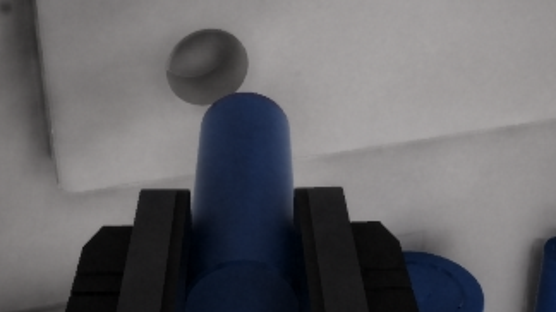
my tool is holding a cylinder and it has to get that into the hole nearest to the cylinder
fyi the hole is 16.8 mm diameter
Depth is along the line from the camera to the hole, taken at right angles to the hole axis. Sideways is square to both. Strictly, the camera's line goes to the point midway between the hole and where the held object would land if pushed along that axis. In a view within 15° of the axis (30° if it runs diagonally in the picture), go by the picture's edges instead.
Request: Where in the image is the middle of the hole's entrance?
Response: [207, 68]

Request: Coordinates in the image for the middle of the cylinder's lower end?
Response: [245, 130]

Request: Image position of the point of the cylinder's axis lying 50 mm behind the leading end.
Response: [246, 308]

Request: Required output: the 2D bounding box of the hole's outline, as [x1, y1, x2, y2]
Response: [166, 29, 248, 105]

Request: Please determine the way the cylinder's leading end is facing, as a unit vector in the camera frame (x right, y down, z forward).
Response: [-0.06, -0.47, 0.88]

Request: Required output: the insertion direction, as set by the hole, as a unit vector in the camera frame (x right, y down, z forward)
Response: [-0.32, -0.46, 0.83]

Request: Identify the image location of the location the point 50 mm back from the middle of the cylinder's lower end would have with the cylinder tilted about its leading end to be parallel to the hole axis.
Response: [343, 302]

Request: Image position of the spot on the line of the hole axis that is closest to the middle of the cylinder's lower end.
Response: [243, 129]

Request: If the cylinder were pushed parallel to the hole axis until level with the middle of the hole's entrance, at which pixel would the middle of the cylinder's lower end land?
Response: [209, 68]

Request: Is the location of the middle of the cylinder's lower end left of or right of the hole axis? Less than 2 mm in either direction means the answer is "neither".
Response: neither

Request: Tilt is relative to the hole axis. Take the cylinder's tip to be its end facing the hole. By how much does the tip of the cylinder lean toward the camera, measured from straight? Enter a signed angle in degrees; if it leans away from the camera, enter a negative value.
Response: -7.4°

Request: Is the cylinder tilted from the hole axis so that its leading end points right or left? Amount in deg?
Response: Right, 13.4°

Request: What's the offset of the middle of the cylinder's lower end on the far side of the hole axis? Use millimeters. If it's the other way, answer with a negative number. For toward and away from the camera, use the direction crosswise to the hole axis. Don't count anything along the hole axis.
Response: 0.4
